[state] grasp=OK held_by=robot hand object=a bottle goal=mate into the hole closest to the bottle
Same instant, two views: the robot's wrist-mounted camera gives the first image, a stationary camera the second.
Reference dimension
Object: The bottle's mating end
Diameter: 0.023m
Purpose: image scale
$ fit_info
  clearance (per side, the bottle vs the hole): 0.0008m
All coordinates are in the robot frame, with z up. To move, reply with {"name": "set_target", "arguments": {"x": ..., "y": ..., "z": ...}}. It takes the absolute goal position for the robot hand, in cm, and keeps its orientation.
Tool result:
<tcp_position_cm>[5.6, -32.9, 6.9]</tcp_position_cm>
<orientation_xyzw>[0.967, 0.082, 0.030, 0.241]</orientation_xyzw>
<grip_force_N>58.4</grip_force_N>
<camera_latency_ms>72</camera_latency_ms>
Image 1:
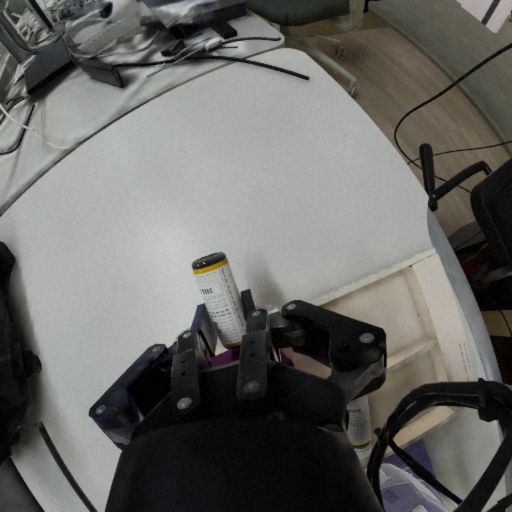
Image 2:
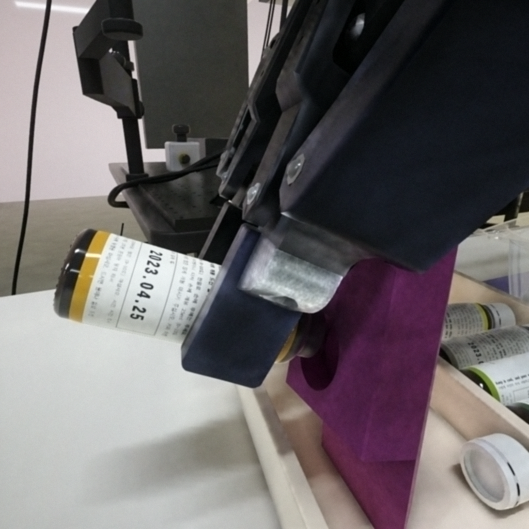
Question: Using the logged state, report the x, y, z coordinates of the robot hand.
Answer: [5.6, -32.9, 6.9]
